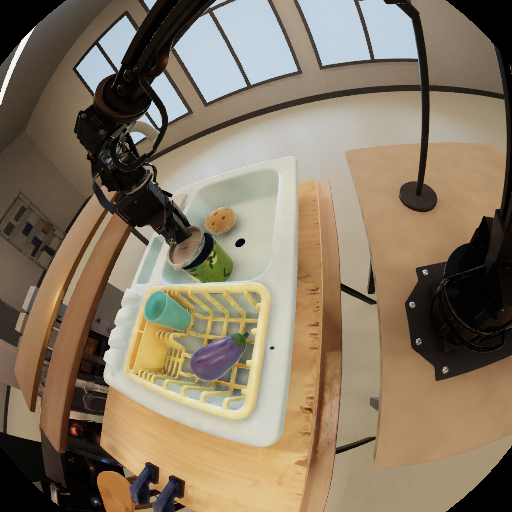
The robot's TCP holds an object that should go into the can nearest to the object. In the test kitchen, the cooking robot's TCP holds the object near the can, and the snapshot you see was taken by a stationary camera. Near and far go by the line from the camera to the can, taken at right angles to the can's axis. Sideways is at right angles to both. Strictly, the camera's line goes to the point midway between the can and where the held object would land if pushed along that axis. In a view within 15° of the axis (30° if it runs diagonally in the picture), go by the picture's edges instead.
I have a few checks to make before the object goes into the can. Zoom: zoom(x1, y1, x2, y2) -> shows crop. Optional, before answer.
zoom(140, 190, 240, 290)
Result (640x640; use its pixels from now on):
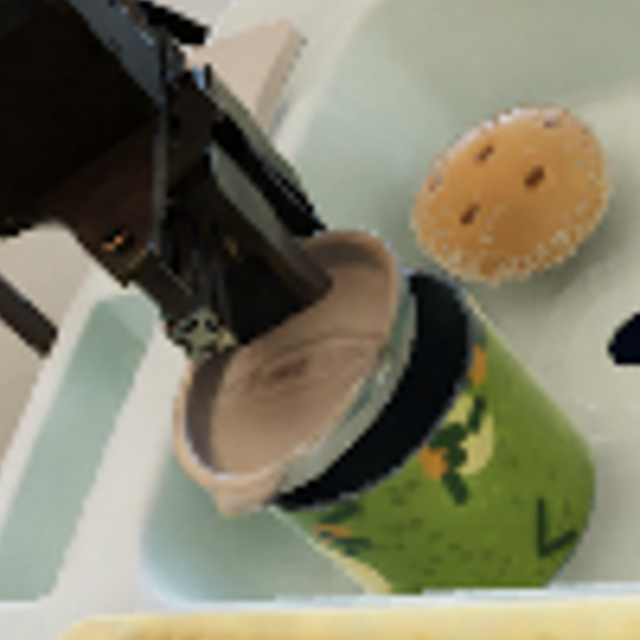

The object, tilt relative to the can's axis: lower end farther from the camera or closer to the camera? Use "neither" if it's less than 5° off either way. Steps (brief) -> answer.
If it were straight, the object would be seen about 54° from end-on
It's seen about 56° from end-on
Its back end leans 56 - 54 = 2° farther from the camera, so its lower end points closer to the camera
Final answer: neither

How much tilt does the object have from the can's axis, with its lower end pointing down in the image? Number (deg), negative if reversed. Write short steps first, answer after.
Lower end at (307, 376)
10 mm back along its center line: (277, 351)
If it were straight, that would be at (280, 349)
The difference has a component of 2.8 px down in the image
At about 4.74 px/mm, that's 2.8 / 4.74 = 0.6 mm
Its back end leans asin(0.6 / 10) = 3° that way, so its lower end points up in the image
Final answer: -3

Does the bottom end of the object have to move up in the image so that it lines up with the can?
yes
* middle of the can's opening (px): (350, 384)
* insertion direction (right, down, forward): [0.38, 0.54, 0.75]
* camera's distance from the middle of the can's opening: 30.6 cm
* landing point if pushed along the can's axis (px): (323, 392)
